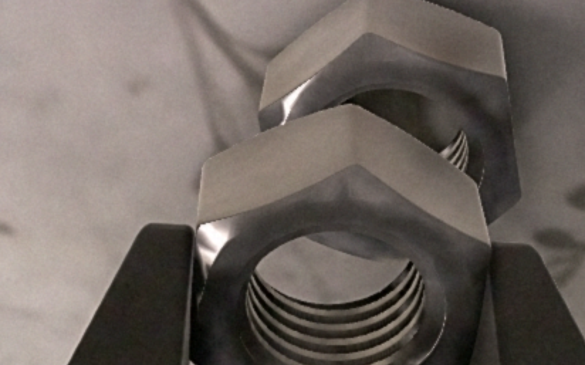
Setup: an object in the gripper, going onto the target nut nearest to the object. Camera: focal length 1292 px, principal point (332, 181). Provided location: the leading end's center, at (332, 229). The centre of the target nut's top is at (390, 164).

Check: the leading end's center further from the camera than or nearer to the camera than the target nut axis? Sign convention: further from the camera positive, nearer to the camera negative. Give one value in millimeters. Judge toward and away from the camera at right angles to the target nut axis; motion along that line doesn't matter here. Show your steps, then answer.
Leading end at (332, 229), target nut at (390, 164)
Gap along the axis ≈ 10.1 mm
Pushed straight on, it lands at (337, 166)
Its miss has a component of 4.9 px further from the camera
Scale that way ≈ 9.1 px/mm
Offset = 4.9 / 9.1 = 0.5 mm
Answer: 0.5
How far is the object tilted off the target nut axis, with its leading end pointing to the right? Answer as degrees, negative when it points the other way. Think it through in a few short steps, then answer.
Leading end at (332, 229)
10 mm back along its center line: (336, 299)
If it were straight, that would be at (325, 301)
The difference has a component of 10.2 px to the right
At about 12.52 px/mm, that's 10.2 / 12.52 = 0.8 mm
Its rear end leans asin(0.8 / 10) = 5° that way, so its leading end points to the left
Answer: -5
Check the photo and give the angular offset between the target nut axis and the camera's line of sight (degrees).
32°
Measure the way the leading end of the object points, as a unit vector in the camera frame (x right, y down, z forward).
[-0.03, -0.53, 0.85]
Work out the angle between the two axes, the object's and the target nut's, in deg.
5°
